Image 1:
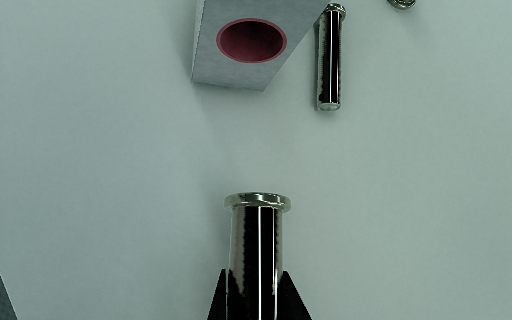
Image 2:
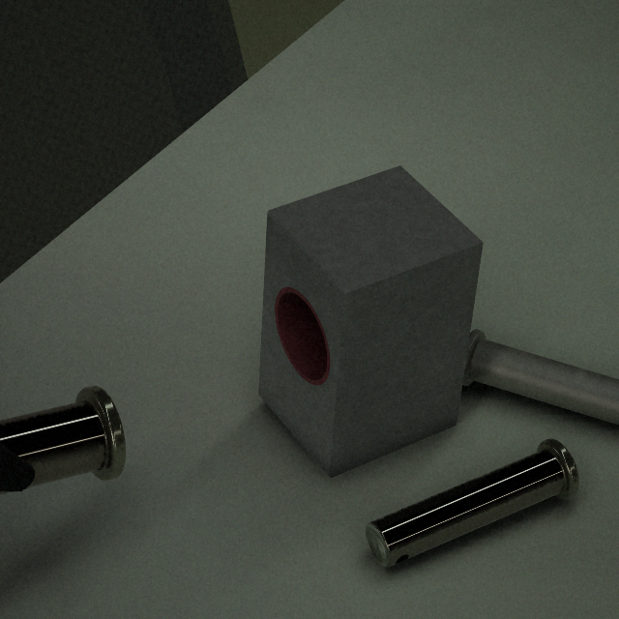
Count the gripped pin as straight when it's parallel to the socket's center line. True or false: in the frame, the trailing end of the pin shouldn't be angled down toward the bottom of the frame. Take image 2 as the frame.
False
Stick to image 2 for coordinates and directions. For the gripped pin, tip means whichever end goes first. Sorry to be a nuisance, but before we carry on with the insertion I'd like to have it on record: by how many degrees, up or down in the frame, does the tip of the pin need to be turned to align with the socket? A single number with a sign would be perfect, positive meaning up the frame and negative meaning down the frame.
+7°
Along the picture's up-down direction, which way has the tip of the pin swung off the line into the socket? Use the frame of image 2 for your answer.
Downward
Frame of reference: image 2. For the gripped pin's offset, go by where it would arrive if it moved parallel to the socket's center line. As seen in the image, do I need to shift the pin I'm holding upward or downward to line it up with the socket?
upward
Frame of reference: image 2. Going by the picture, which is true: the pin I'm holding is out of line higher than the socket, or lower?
lower
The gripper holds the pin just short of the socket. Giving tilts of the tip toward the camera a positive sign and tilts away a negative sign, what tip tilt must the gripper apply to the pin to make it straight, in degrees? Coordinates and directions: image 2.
+3°
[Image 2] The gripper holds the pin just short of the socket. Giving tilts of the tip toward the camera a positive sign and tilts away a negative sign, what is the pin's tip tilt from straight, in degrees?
-3°
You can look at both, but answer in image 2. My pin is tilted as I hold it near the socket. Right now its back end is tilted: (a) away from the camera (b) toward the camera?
b
